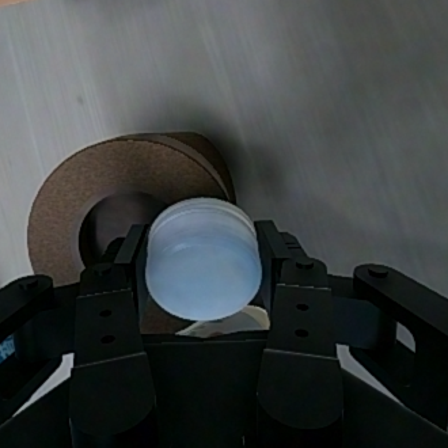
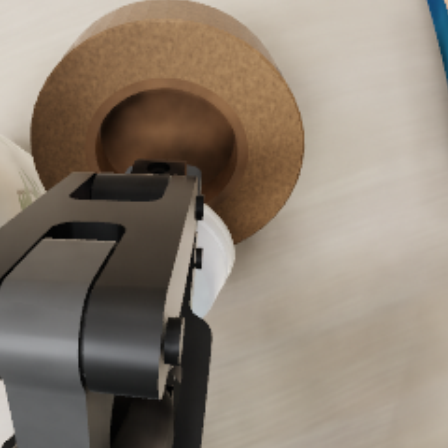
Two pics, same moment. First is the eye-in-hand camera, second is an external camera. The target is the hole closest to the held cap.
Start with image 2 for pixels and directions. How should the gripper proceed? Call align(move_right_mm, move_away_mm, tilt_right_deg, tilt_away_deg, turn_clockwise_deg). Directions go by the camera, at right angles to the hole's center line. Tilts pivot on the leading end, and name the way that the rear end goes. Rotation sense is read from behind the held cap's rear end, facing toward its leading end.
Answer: align(-3.9, -27.8, 19, -2, 0)
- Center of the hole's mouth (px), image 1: [132, 244]
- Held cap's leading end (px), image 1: [202, 243]
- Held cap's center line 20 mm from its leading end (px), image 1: [204, 280]
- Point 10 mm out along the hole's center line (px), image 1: [128, 252]
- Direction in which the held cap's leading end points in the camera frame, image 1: [-0.03, -0.48, 0.88]
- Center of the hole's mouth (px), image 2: [166, 154]
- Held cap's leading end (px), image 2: [174, 242]
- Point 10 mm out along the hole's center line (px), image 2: [165, 170]
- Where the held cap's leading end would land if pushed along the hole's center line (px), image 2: [174, 227]
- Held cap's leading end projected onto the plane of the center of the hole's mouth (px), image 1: [202, 236]

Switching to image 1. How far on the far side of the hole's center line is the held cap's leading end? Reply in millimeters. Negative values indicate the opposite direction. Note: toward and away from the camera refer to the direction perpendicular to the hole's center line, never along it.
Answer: -10.1

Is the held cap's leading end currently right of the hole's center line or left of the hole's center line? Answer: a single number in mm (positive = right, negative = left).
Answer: 26.2

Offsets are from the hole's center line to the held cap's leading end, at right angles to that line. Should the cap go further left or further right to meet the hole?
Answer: left
